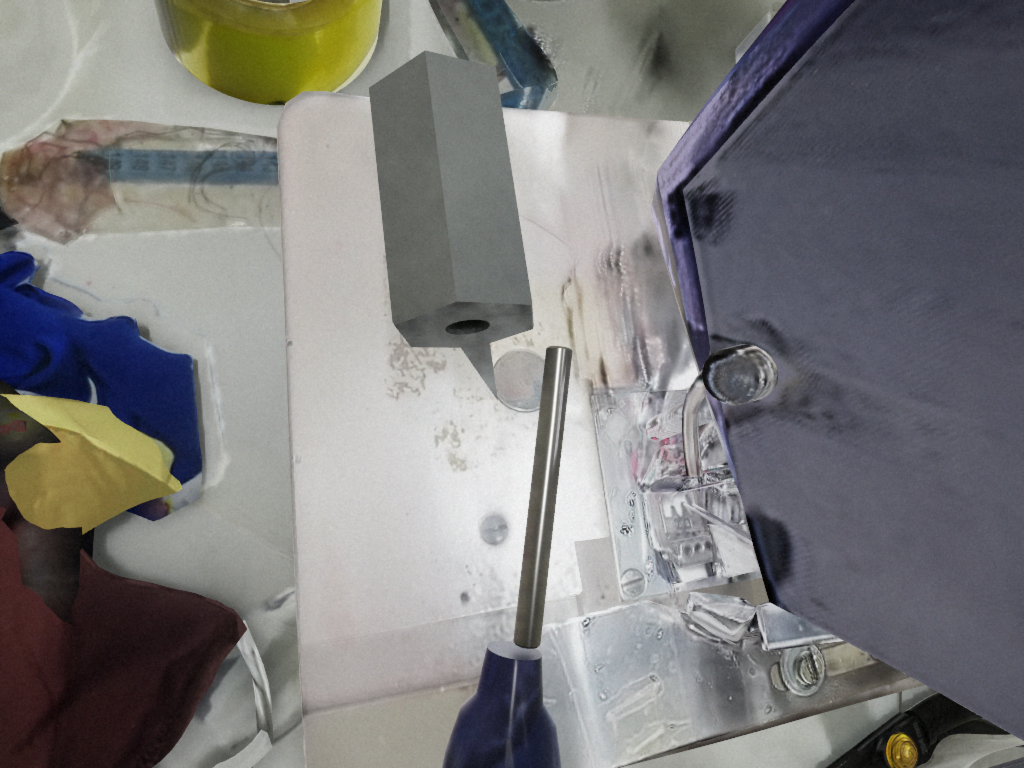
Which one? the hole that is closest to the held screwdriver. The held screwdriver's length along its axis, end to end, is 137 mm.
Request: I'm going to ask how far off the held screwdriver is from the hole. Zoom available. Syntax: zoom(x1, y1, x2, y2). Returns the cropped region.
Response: zoom(430, 300, 770, 640)
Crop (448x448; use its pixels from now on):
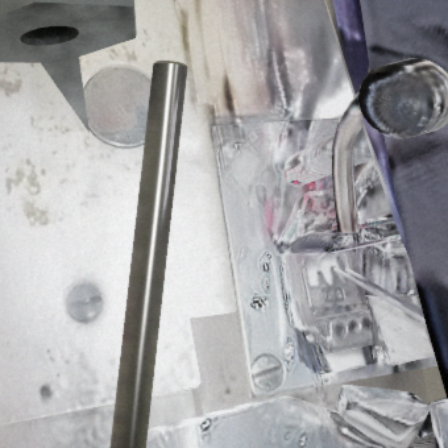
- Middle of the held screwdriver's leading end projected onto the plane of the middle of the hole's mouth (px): (167, 43)
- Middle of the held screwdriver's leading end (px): (170, 62)
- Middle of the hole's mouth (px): (49, 36)

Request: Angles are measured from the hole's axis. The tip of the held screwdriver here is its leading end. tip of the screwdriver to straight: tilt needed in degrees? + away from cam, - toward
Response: +7.8°

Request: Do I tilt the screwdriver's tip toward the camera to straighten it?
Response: No.

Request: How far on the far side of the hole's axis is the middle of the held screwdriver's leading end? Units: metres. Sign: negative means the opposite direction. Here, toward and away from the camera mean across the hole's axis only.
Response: 0.0105

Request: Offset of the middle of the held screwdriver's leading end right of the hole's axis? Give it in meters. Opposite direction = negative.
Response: 0.0151

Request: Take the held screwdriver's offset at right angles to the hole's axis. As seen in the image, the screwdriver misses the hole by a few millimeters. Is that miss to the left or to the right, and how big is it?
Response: To the right, 15.1 mm
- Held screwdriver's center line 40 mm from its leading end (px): (140, 361)
